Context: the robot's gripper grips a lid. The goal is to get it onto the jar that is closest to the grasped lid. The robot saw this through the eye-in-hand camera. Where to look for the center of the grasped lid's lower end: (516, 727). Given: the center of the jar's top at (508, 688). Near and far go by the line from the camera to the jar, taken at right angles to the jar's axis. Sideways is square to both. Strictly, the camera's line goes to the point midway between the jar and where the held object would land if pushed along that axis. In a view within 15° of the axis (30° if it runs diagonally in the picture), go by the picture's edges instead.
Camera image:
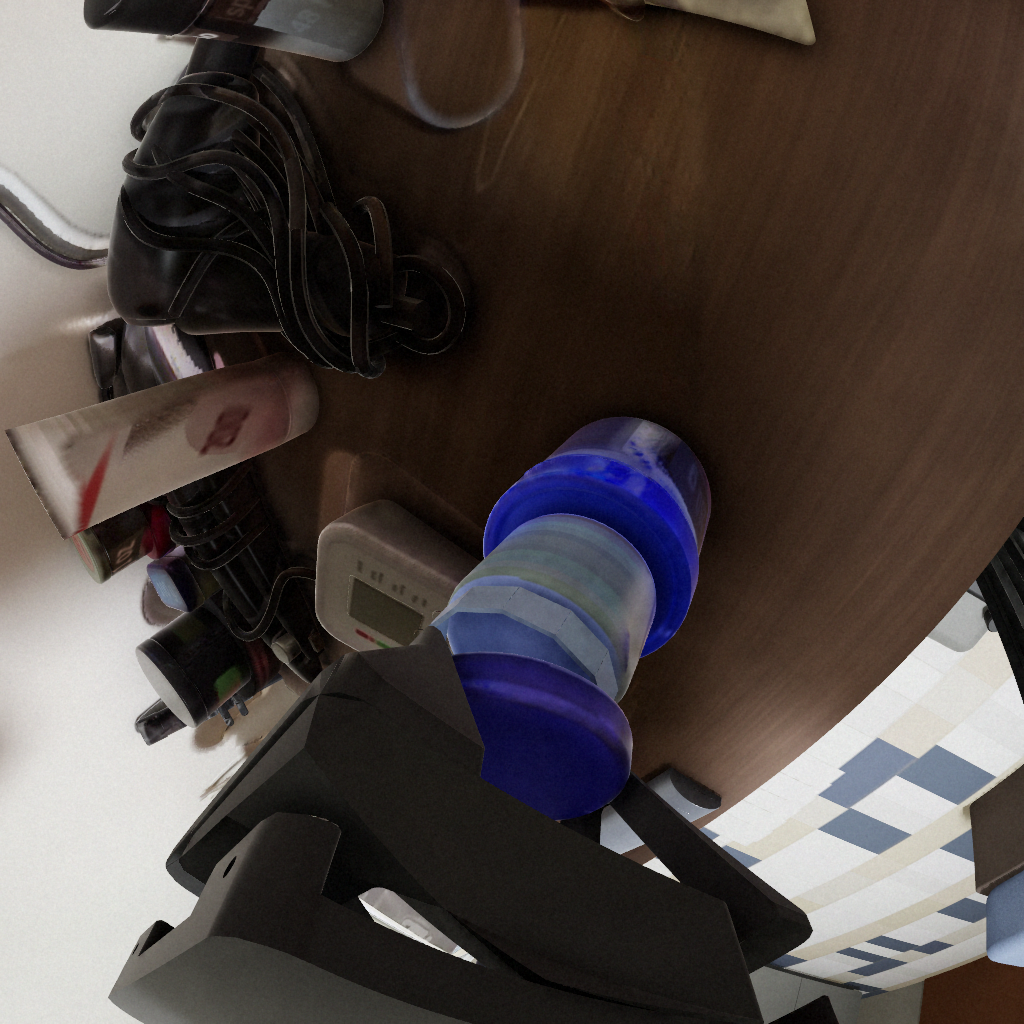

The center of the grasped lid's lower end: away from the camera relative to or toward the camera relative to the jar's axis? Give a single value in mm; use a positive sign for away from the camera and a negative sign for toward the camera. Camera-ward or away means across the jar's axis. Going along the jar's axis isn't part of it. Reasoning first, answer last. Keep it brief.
Leading end at (516, 727), jar at (508, 688)
Gap along the axis ≈ 8.4 mm
Pushed straight on, it lands at (530, 705)
Its miss has a component of 2.9 px away from the camera
Scale that way ≈ 2.22 px/mm
Offset = 2.9 / 2.22 = 1.3 mm
Answer: +1.3
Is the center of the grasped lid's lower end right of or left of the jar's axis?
Right
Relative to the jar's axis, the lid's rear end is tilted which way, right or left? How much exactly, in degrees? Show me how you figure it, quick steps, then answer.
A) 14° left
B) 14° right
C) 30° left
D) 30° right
Leading end at (516, 727)
10 mm back along its center line: (508, 759)
If it were straight, that would be at (498, 756)
The difference has a component of 9.9 px right
At about 4.09 px/mm, that's 9.9 / 4.09 = 2.4 mm
Its rear end leans asin(2.4 / 10) = 14° that way, so its leading end points left
Answer: B
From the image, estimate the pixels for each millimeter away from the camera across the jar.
2.2
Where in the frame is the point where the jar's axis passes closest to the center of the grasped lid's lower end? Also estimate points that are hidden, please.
(493, 709)
